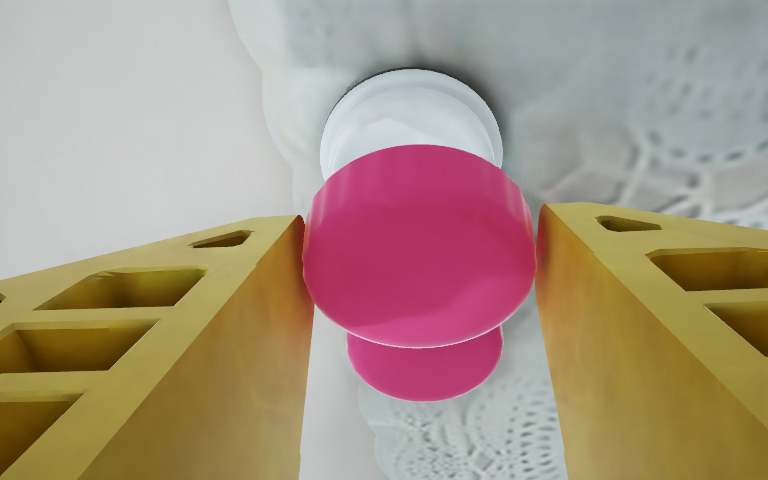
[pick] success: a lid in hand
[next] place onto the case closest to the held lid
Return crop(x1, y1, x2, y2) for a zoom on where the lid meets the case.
crop(170, 0, 640, 470)
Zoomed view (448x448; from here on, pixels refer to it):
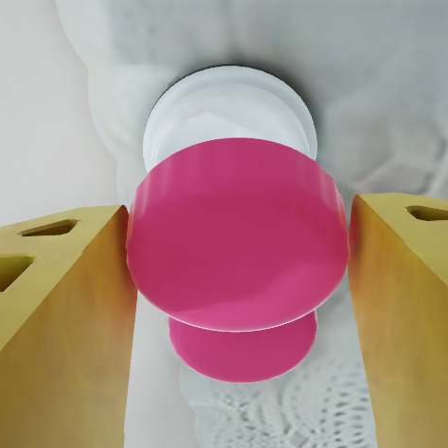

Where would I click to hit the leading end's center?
(236, 222)

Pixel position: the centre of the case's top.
(229, 169)

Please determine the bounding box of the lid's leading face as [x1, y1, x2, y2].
[129, 135, 344, 291]

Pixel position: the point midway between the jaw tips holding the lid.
(236, 234)

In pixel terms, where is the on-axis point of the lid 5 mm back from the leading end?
(236, 249)

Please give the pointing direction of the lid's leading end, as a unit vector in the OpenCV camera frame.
[0.01, -0.70, 0.71]

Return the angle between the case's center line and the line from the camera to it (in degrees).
31°

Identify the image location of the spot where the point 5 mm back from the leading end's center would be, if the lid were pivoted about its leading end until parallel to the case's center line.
(237, 245)

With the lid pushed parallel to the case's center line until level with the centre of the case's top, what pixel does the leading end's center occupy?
(232, 142)

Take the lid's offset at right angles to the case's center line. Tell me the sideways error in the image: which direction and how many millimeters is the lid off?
Right, 0.6 mm

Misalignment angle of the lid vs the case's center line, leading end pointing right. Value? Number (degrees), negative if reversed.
0

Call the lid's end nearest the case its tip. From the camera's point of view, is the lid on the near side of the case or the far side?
The near side.

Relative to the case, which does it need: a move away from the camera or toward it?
away

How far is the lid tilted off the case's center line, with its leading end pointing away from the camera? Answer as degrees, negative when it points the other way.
-8

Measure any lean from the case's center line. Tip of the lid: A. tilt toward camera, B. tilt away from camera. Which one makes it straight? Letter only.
B
